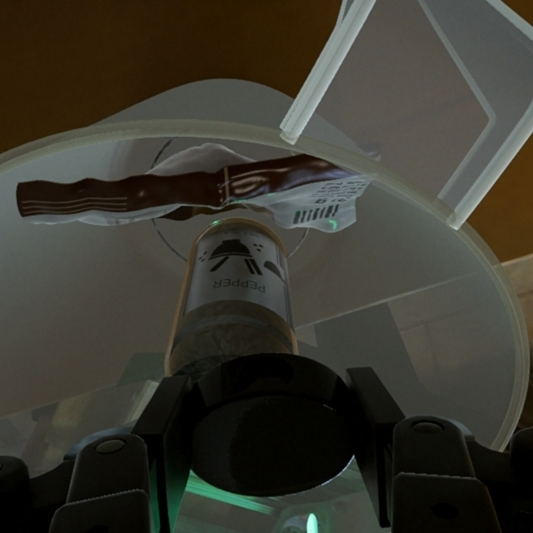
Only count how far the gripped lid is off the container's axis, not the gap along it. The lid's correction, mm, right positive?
-10.9 mm
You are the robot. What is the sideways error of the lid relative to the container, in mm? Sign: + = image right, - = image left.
+10.9 mm
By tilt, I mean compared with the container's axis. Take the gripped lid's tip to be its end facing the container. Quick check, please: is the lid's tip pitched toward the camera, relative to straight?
Yes
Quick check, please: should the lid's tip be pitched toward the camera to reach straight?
No
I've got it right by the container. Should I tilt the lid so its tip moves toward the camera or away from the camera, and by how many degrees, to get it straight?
Tip away from the camera, 5°
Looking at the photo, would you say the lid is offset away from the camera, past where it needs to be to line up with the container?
No
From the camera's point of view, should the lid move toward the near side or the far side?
Toward the far side.
